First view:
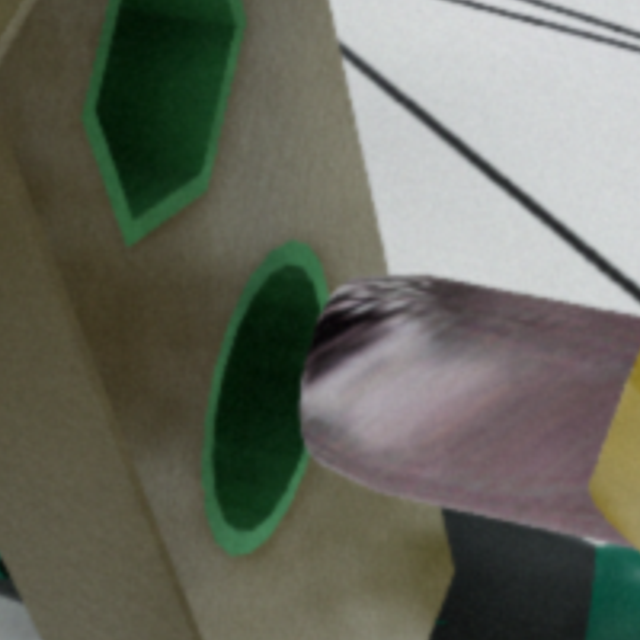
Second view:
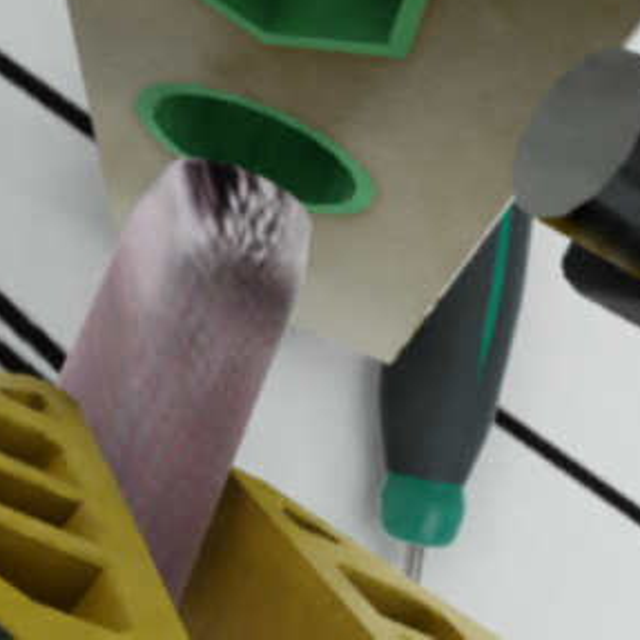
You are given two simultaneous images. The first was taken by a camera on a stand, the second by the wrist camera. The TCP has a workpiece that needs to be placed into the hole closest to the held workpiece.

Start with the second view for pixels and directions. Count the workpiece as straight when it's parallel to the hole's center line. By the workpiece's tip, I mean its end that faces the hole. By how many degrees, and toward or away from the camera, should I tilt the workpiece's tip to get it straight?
2 degrees, away from the camera.
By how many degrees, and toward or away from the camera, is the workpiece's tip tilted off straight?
2 degrees, toward the camera.
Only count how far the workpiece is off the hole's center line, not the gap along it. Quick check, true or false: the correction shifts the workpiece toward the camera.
False
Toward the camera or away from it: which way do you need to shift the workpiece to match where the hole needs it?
Away
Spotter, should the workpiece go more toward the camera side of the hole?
No
